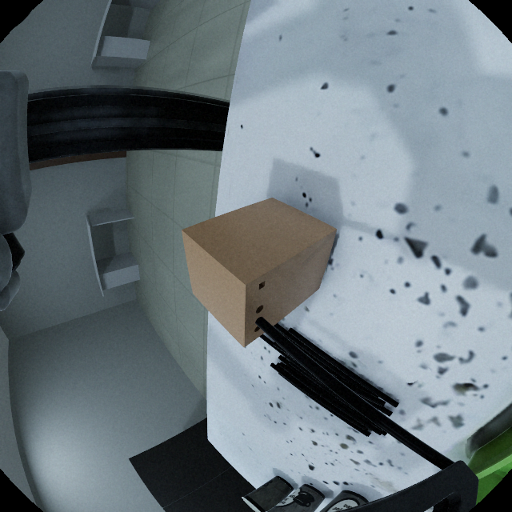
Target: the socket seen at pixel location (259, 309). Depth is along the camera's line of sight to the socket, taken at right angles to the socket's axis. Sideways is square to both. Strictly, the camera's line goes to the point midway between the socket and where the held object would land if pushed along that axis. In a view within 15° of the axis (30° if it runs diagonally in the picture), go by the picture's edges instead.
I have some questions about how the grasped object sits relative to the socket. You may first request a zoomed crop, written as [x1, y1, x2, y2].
[230, 270, 330, 370]
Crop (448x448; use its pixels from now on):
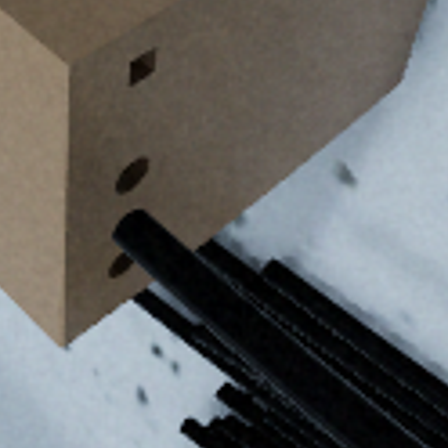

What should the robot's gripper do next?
Tilt the grasped object's rear end 9° away from the camera, pivoting on its leading end. Shift the grasped object 4.5 mm up in the image and 5.2 mm away from the camera. Then push it straight in.

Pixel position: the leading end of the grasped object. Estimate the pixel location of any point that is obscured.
x=129, y=226

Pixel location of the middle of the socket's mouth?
x=132, y=175

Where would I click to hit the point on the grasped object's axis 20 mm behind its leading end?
x=258, y=340

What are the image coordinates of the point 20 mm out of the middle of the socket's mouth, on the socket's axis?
x=260, y=283

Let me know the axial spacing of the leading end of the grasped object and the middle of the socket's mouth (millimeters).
6.3

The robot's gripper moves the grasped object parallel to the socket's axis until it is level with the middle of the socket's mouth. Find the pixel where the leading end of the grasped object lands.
x=90, y=192
